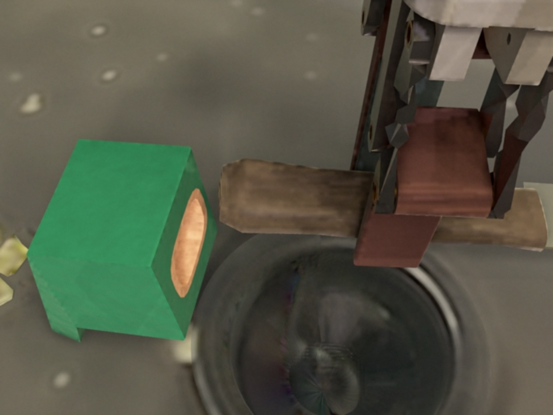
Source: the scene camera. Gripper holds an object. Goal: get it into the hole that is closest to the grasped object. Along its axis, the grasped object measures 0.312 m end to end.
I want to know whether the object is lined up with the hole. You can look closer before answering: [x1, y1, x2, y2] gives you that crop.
[130, 30, 420, 320]
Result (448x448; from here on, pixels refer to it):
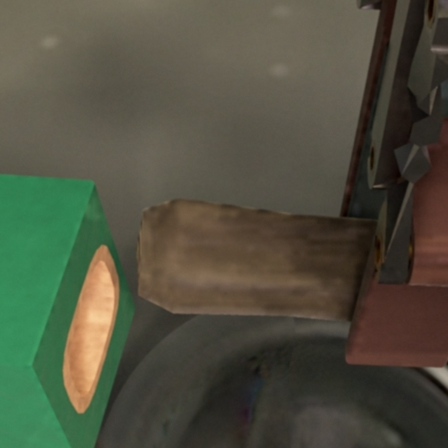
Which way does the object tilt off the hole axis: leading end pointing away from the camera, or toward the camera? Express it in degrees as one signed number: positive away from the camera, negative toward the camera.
-18
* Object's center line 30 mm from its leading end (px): x=277, y=262
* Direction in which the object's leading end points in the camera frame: [-0.99, -0.08, -0.09]
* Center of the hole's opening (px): x=92, y=328
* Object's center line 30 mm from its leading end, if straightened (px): x=276, y=262
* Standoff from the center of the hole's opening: 7.9 mm
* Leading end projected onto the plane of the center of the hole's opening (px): x=100, y=248
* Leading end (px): x=135, y=251
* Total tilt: 18°
